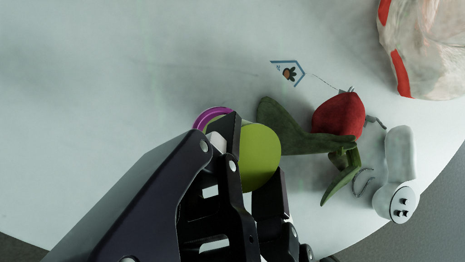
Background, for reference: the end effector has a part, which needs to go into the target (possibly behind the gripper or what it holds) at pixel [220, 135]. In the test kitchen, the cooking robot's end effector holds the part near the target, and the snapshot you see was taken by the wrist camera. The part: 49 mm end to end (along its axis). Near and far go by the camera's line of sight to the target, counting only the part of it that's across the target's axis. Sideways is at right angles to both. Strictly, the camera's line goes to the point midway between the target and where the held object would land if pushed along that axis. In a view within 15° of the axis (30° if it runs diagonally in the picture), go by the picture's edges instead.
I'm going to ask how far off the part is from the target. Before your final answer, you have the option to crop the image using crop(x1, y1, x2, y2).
crop(150, 70, 270, 190)
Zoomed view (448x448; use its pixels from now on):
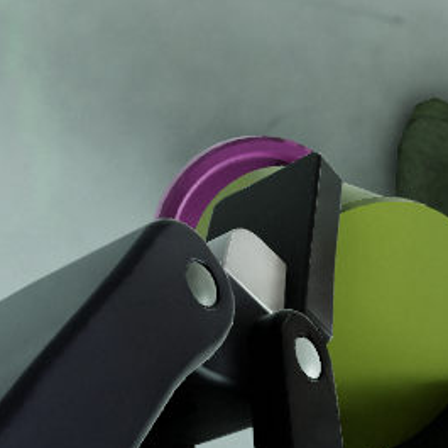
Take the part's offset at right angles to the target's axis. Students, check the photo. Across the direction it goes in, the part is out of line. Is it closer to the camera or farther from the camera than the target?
Closer
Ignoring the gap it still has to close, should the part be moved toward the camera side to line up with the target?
No
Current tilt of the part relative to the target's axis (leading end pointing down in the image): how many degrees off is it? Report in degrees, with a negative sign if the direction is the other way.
-6.5
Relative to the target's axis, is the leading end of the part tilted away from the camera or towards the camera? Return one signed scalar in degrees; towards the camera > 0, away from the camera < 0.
+6.3
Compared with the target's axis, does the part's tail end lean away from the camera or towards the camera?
away
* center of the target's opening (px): [261, 245]
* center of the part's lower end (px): [269, 247]
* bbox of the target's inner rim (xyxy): [171, 153, 344, 334]
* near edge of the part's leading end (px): [199, 212]
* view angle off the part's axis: 29.6°
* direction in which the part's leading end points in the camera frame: [-0.41, -0.30, 0.86]
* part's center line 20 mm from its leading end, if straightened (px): [304, 266]
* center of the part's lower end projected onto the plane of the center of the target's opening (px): [251, 238]
